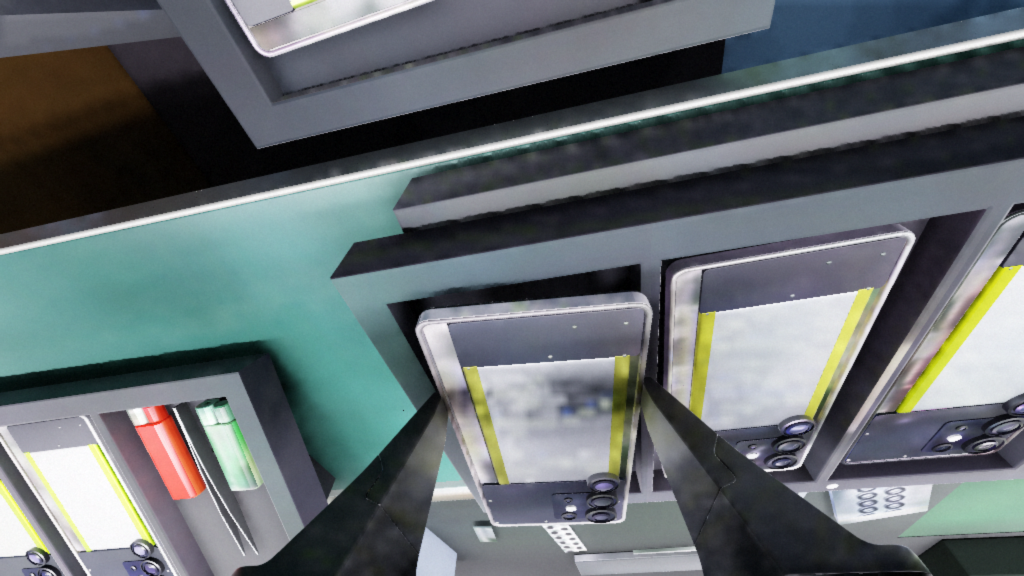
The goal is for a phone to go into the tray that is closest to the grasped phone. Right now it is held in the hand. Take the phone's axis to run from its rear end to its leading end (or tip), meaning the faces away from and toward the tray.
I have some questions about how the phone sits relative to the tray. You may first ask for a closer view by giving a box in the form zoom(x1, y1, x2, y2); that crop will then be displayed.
zoom(340, 116, 800, 576)
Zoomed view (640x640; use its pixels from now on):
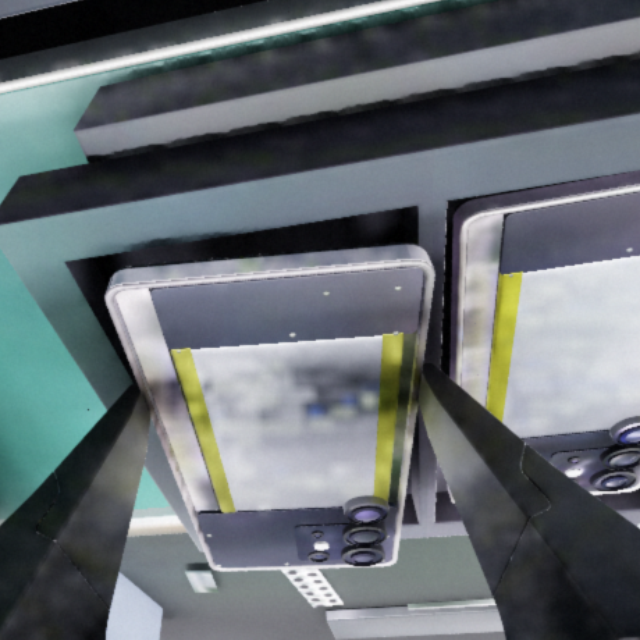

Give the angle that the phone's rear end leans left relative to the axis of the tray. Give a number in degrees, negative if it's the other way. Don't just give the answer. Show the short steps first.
Leading end at (287, 447)
10 mm back along its center line: (289, 475)
If it were straight, that would be at (289, 476)
The difference has a component of 0.2 px right
At about 3.11 px/mm, that's 0.2 / 3.11 = 0.1 mm
Its rear end leans asin(0.1 / 10) = 1° that way, so its leading end points left
Final answer: -1

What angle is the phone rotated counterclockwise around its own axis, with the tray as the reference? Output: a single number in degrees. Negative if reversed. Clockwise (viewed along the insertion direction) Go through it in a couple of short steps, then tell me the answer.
Across its leading end, its midline runs from (176, 453) to (404, 441)
Matched to the tray, that would run from (178, 458) to (404, 435)
So it's rolled about 5° clockwise
Final answer: -5

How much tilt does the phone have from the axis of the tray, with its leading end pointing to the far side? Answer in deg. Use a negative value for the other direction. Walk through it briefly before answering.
If it were straight, the phone would be seen about 61° from end-on
It's seen about 59° from end-on
Its rear end leans 61 - 59 = 2° to the near side, so its leading end points to the far side
Final answer: 2

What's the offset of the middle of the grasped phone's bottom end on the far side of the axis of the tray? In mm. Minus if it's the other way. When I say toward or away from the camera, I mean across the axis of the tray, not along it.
-3.8

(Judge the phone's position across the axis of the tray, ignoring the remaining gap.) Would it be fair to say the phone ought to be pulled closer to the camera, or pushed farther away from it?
pushed
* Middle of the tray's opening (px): (287, 427)
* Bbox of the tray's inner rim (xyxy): [62, 204, 420, 538]
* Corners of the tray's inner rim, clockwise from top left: (62, 261), (420, 204), (420, 525), (220, 538)
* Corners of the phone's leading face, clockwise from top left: (107, 266), (427, 238), (391, 550), (214, 556)
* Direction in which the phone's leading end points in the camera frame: [0.02, -0.60, 0.80]
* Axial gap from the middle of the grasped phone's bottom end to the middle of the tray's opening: 9.7 mm
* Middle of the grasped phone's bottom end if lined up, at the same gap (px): (288, 453)
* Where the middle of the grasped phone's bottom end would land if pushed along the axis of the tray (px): (286, 421)
